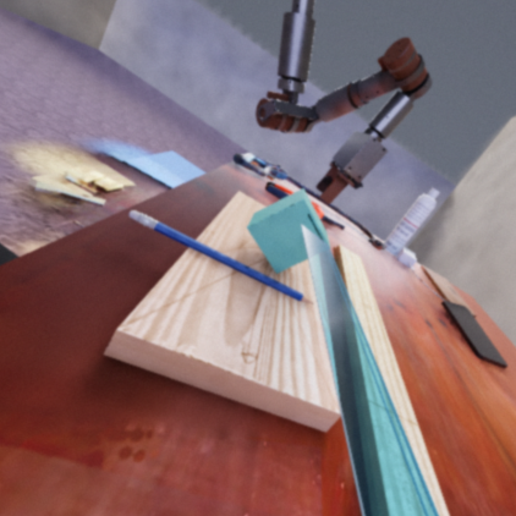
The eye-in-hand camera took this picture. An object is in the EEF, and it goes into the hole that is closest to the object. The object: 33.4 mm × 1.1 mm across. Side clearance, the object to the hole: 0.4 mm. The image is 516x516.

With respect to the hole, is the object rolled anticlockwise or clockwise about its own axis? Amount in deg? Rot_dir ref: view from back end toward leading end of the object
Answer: 22° anticlockwise
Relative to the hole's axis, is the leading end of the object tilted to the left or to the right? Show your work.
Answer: Leading end at (314, 235)
50 mm back along its center line: (322, 259)
If it were straight, that would be at (318, 260)
The difference has a component of 4.7 px to the right
At about 1.34 px/mm, that's 4.7 / 1.34 = 3.5 mm
Its back end leans asin(3.5 / 50) = 4° that way, so its leading end points to the left
So: Left
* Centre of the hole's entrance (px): (316, 229)
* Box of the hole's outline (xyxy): [307, 213, 324, 243]
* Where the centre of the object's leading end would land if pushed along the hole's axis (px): (314, 229)
